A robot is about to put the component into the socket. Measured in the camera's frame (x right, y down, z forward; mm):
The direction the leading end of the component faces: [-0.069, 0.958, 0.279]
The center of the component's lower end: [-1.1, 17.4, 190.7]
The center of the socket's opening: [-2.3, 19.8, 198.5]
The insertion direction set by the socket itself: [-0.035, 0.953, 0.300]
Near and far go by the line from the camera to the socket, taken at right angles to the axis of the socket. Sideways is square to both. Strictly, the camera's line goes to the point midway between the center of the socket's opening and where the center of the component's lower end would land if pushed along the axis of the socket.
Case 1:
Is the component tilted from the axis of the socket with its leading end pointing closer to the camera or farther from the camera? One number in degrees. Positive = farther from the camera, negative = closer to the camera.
-1
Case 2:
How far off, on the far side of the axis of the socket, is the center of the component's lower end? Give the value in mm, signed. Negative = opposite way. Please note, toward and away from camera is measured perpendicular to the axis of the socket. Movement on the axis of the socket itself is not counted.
-6.7
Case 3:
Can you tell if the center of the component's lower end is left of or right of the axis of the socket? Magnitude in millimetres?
1.0 mm right
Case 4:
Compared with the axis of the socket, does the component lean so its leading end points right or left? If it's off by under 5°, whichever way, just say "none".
none
